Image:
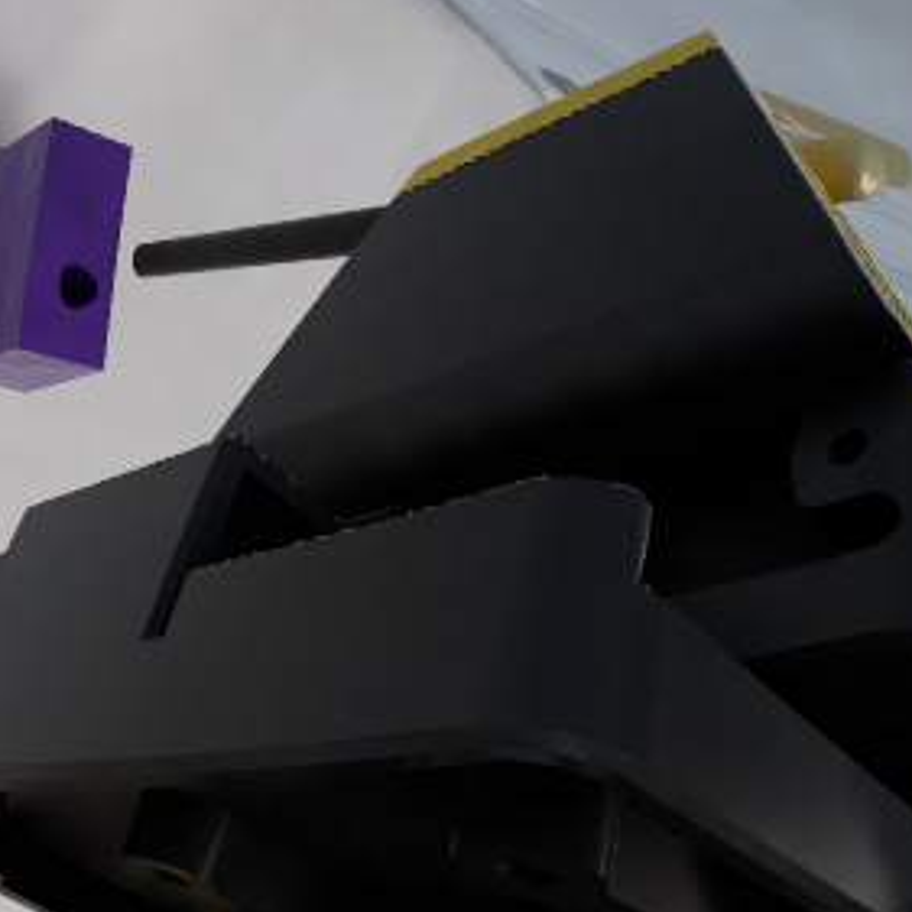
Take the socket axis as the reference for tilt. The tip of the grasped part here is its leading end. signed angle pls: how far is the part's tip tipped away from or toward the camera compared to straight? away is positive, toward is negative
+10°

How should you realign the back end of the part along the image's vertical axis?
Tilt it up

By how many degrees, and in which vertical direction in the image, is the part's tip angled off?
6° up

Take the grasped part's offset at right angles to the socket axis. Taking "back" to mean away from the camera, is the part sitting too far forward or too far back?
too far back
